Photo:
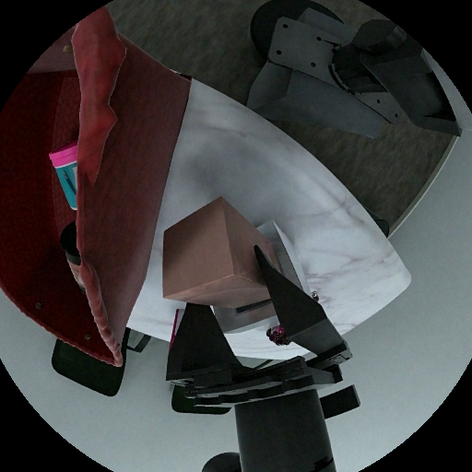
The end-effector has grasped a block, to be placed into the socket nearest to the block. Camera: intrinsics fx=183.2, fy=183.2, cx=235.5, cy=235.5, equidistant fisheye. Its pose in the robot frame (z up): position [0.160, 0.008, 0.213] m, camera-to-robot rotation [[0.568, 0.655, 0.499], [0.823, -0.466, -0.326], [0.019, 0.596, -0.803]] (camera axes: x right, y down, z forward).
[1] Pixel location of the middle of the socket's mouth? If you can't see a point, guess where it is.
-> (254, 279)

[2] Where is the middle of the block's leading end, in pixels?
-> (254, 276)

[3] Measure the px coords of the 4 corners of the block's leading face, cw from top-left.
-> (227, 262), (272, 243), (286, 293), (234, 308)

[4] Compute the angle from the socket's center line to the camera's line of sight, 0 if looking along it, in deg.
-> 29 degrees

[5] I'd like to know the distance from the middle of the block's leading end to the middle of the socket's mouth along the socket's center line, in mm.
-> 2 mm

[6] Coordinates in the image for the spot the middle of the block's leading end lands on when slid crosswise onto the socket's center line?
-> (253, 279)

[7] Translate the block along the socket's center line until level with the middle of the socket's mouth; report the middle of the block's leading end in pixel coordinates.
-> (254, 277)

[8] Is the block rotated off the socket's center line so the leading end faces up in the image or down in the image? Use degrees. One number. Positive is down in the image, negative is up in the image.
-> -1

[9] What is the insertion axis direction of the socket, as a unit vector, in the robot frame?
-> [0.93, 0.00, -0.36]

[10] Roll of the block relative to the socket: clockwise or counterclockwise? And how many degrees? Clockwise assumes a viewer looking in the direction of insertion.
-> Clockwise, 6 degrees

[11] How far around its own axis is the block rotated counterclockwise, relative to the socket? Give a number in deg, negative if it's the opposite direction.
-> -6

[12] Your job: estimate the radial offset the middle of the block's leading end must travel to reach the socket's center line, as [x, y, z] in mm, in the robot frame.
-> [0.9, -1.8, 2.2]

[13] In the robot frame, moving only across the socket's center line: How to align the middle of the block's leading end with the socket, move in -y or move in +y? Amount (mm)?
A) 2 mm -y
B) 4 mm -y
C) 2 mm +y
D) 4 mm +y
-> A

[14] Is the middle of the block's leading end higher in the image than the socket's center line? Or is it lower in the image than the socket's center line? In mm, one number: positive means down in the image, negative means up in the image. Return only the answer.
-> -3

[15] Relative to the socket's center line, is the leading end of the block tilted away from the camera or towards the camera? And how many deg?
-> Away, 1 degree

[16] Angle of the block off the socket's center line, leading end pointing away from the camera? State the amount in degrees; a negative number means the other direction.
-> 1

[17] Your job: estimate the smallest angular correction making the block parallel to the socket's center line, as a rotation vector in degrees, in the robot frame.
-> [0, -2, 0]
